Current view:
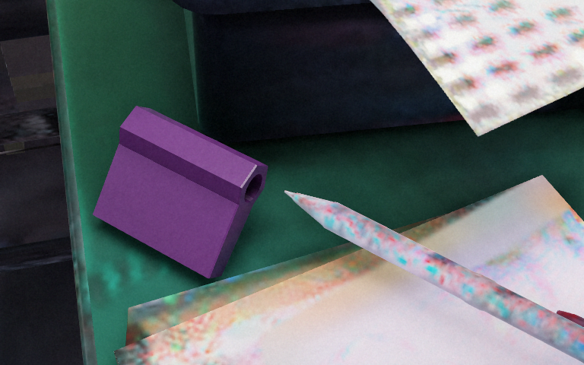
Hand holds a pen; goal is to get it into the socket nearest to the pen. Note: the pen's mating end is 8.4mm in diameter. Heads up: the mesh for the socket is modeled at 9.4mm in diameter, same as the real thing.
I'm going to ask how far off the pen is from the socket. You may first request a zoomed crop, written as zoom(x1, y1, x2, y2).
zoom(220, 80, 410, 270)
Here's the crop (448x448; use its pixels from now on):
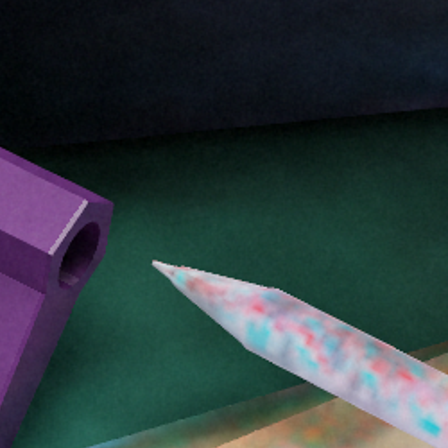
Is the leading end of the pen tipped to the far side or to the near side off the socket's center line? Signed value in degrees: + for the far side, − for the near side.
-1
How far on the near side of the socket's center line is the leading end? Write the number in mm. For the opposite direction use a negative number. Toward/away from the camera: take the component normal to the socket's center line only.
-4
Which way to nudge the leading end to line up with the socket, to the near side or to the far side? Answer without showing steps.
near side
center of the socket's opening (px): (79, 255)
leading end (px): (153, 262)
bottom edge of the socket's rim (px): (62, 289)
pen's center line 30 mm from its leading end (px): (361, 368)
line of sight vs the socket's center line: 69°
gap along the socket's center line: 8 mm
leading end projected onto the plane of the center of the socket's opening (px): (100, 237)
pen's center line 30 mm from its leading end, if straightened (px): (361, 366)
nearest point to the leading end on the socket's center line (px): (131, 282)
